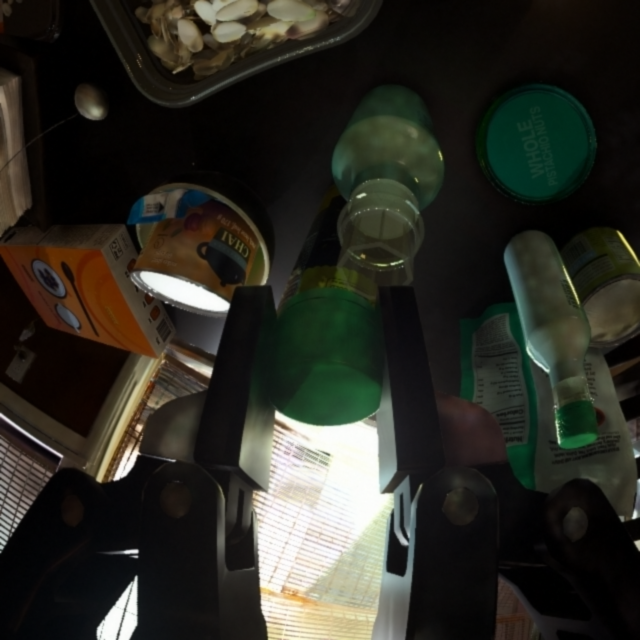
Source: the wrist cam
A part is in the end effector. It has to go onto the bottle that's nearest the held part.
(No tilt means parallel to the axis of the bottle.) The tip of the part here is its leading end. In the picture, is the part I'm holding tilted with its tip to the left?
Yes
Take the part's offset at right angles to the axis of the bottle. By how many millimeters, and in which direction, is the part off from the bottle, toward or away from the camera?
4.5 mm away from the camera
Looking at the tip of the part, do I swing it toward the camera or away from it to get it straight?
Toward
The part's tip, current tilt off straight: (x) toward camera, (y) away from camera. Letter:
y
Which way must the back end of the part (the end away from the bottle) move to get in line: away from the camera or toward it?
Away from the camera
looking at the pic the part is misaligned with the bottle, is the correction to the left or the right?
to the right
